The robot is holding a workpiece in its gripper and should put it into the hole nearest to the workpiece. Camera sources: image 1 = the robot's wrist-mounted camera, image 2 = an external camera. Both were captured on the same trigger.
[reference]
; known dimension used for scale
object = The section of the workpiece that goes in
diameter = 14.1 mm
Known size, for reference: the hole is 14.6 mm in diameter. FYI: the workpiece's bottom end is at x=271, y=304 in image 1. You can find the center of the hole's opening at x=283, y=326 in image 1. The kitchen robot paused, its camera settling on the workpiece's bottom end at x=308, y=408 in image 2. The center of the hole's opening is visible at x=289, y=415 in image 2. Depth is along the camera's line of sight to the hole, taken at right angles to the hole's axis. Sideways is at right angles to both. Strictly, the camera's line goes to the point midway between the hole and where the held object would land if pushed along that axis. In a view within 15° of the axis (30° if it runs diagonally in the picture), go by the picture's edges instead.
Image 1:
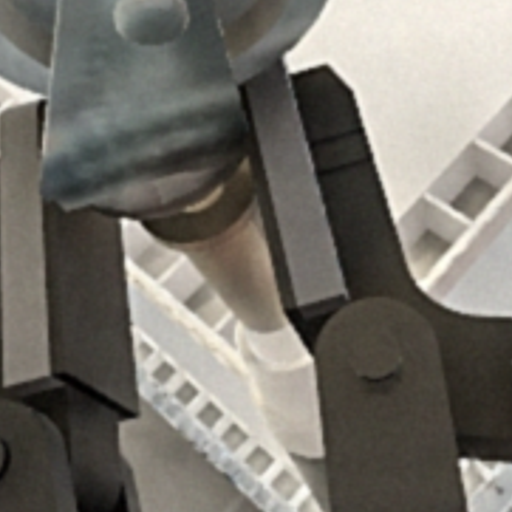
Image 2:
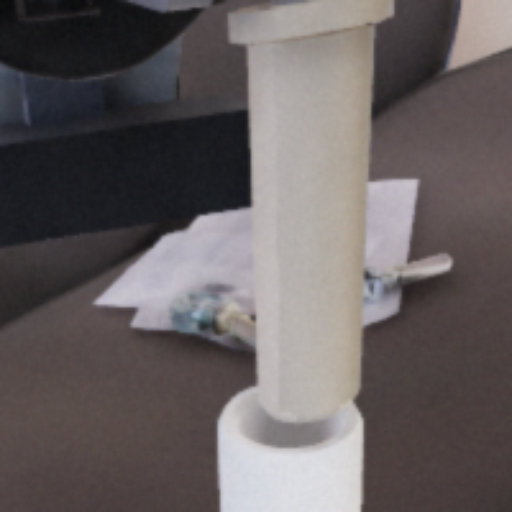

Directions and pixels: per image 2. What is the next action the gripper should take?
Tilt the workpiece's upper end 2° to the right and 7° toward the viewer, pivoting on its lower end. Move the workpiece 2.6 mm to the left and 2.9 mm away from the viewer. Then push it straight in.
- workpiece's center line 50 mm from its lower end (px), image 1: x=209, y=190
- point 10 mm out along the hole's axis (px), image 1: x=274, y=303
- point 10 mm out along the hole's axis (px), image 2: x=288, y=353
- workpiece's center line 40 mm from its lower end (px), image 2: x=296, y=103
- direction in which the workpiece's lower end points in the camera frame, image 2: [0.13, 0.86, 0.49]
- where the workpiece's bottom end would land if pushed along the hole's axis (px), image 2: x=308, y=426
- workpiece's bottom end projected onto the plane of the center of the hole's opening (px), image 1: x=274, y=311
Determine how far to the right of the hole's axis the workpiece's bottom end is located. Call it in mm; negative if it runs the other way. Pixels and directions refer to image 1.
-0.6
